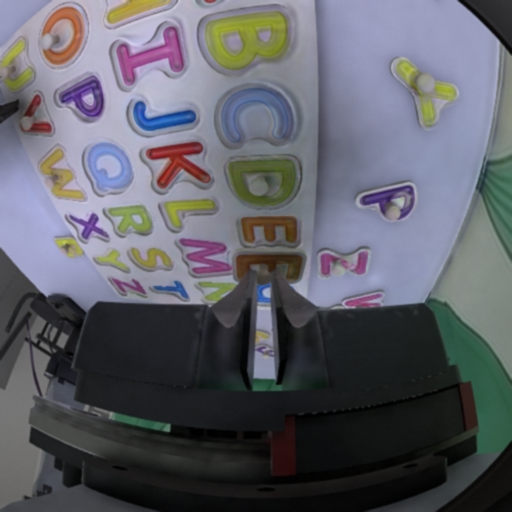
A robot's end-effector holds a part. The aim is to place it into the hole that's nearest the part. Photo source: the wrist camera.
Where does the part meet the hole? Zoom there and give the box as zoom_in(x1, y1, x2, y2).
zoom_in(200, 160, 350, 310)
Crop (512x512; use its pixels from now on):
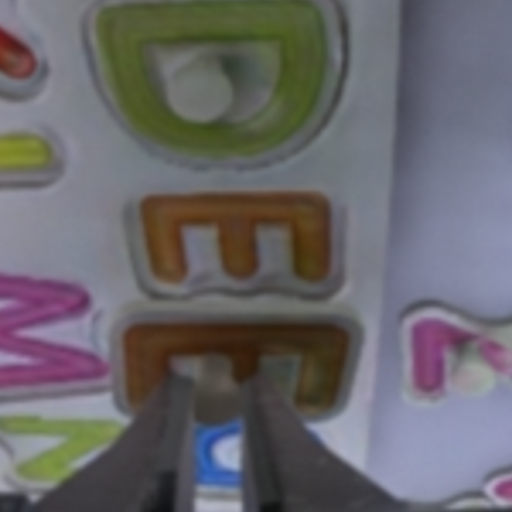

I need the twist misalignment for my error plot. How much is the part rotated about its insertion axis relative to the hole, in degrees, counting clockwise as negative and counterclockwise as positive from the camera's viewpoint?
-8°

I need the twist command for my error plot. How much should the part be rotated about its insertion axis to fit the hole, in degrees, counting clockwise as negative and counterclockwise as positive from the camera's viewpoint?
8°
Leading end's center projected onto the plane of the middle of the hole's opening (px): (245, 247)
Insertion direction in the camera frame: [0.11, -0.73, 0.68]
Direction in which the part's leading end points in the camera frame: [0.01, -0.73, 0.69]

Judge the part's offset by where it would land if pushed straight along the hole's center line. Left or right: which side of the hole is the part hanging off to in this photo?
right

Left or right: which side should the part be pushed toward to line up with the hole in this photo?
left
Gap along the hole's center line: 31.1 mm
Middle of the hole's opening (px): (235, 248)

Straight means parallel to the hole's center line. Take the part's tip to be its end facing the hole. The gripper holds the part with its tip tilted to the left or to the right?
The tip is tilted to the left.

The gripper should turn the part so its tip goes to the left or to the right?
So the tip goes to the right.
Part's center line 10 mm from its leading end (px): (235, 402)
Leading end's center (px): (234, 360)
